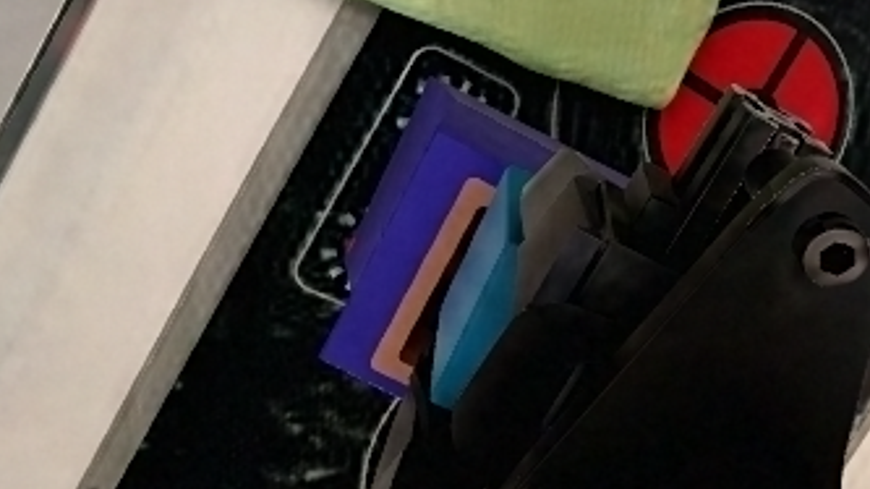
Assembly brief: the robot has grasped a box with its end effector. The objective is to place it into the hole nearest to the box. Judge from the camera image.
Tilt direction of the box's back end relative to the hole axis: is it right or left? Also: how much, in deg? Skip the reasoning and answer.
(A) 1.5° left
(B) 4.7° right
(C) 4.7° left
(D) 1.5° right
B
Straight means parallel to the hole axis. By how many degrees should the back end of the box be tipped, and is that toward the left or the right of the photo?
4.7°, toward the left.
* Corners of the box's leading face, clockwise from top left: (508, 161), (671, 228), (594, 365), (439, 308)
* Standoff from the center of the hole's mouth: 4.9 mm
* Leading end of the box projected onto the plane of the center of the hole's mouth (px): (554, 259)
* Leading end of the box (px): (553, 268)
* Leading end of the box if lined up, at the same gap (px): (519, 337)
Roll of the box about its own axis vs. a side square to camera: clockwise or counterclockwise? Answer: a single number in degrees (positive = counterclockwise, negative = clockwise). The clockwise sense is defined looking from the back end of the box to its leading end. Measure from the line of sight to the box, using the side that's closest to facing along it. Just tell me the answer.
-30.1
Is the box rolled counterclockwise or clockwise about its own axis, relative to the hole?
Counterclockwise
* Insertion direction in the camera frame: [0.04, -0.26, 0.96]
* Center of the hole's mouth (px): (521, 326)
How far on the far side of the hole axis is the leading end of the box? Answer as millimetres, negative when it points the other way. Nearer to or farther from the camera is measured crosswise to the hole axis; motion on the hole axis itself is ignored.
-13.3
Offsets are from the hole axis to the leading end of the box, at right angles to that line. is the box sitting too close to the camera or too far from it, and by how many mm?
too close to the camera, 13.3 mm
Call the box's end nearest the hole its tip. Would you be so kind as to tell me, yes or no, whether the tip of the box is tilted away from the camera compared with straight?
No
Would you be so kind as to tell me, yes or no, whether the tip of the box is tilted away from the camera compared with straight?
No
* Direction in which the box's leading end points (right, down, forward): [-0.03, -0.40, 0.92]
